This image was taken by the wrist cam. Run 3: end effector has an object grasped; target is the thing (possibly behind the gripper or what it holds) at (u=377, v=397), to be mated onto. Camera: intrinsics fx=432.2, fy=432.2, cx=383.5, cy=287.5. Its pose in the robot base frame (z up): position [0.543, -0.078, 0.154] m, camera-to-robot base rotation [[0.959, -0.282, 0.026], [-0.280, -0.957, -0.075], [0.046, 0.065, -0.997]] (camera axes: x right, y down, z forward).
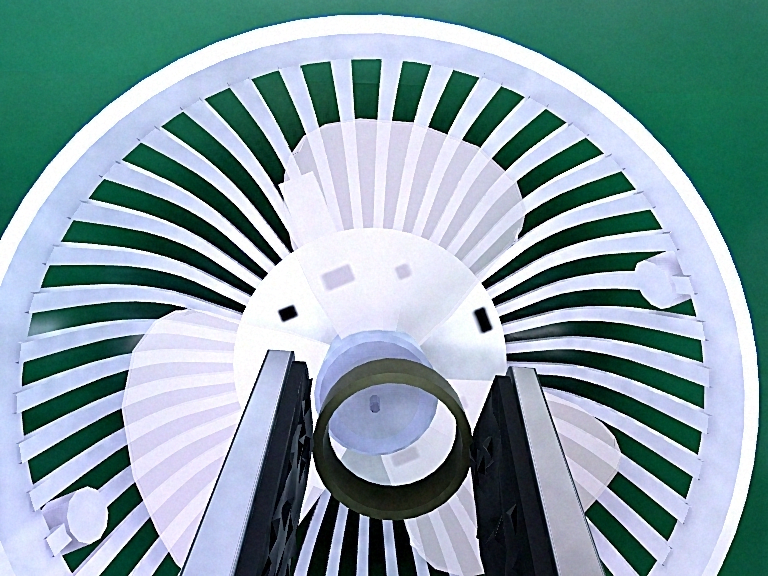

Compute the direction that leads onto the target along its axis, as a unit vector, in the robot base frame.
[0.00, 0.00, -1.00]

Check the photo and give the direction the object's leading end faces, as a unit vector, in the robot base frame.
[0.09, 0.10, -0.99]

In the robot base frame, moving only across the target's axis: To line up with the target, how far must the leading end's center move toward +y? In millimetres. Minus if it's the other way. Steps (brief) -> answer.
Move to the right ≈ -2.3 mm, along [0.99, -0.16, 0.00]
Move away from the viewer ≈ 0.1 mm, along [-0.16, -0.99, 0.00]
y: -2.3 × -0.16 + 0.1 × -0.99 = 0.3 mm
Final answer: +0.3

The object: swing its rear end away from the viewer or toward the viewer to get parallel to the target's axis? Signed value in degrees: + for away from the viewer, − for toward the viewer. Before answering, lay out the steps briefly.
If it were straight, the object would be seen about 22° from end-on
It's seen about 28° from end-on
Its rear end leans 28 - 22 = 6° away from the viewer, so its leading end points toward the viewer
Final answer: -6

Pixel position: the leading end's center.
[392, 428]

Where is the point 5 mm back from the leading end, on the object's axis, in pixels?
[392, 441]

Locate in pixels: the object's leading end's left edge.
[319, 435]

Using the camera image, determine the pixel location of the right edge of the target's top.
[437, 389]

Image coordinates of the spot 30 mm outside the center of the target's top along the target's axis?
[382, 453]

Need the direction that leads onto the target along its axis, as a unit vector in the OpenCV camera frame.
[-0.05, -0.06, 1.00]

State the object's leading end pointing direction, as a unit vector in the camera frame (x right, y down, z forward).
[0.01, -0.18, 0.98]

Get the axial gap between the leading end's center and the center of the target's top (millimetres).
19.9 mm

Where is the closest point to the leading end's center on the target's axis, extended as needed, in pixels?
[380, 430]

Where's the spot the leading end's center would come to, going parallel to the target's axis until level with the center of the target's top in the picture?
[386, 395]
